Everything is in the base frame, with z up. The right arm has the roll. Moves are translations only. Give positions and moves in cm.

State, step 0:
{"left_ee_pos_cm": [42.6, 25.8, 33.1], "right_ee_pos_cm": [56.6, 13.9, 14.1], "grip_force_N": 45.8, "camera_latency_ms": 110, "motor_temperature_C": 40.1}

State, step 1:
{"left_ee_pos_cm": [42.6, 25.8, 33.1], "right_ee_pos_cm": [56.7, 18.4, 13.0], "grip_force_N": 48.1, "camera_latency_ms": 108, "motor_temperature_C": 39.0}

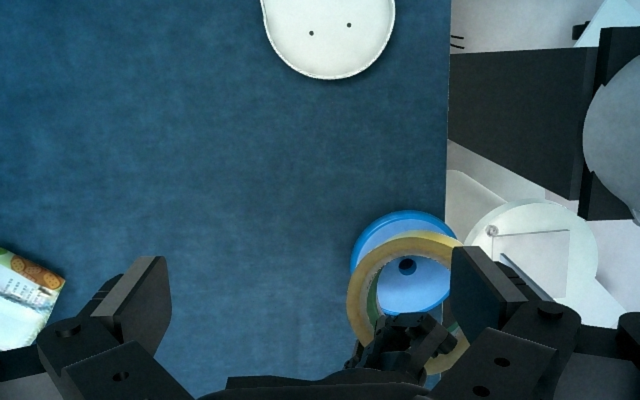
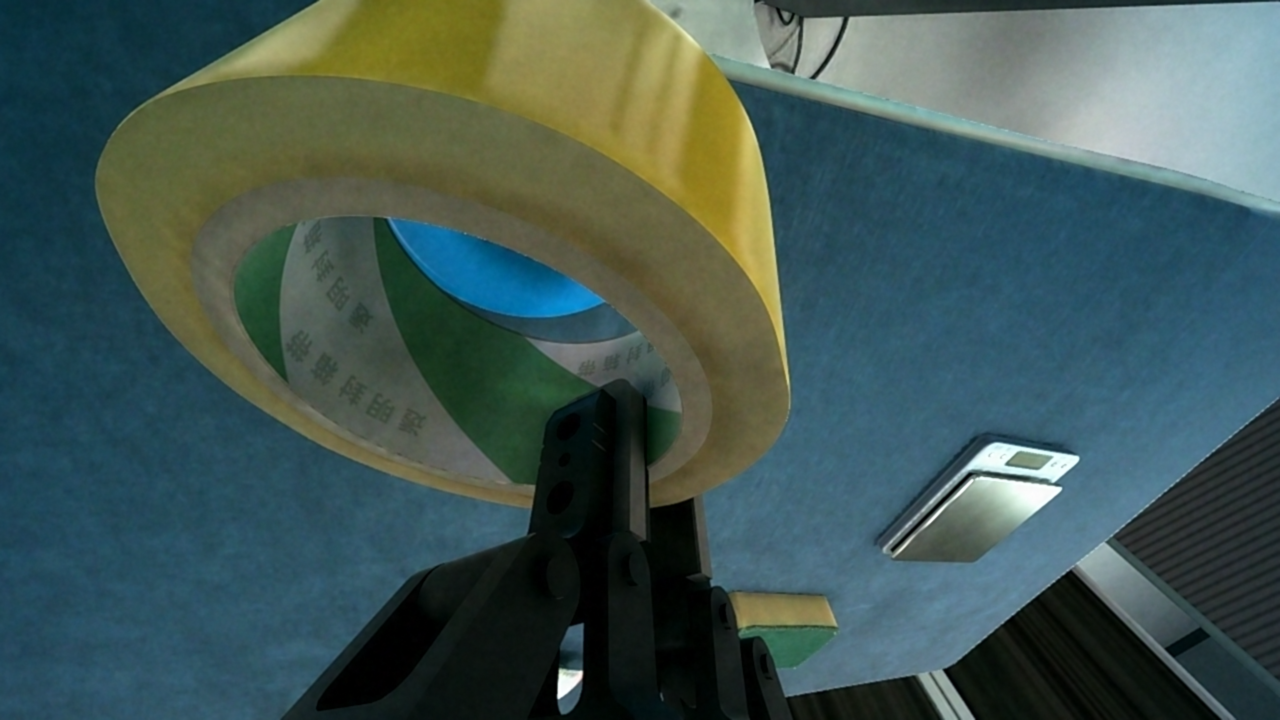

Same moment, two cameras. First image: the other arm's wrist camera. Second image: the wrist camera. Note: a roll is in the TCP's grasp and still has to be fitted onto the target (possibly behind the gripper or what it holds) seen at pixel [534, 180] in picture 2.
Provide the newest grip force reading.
48.1 N

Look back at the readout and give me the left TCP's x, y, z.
[42.6, 25.8, 33.1]

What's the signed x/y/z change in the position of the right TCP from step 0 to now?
[0.1, 4.5, -1.1]
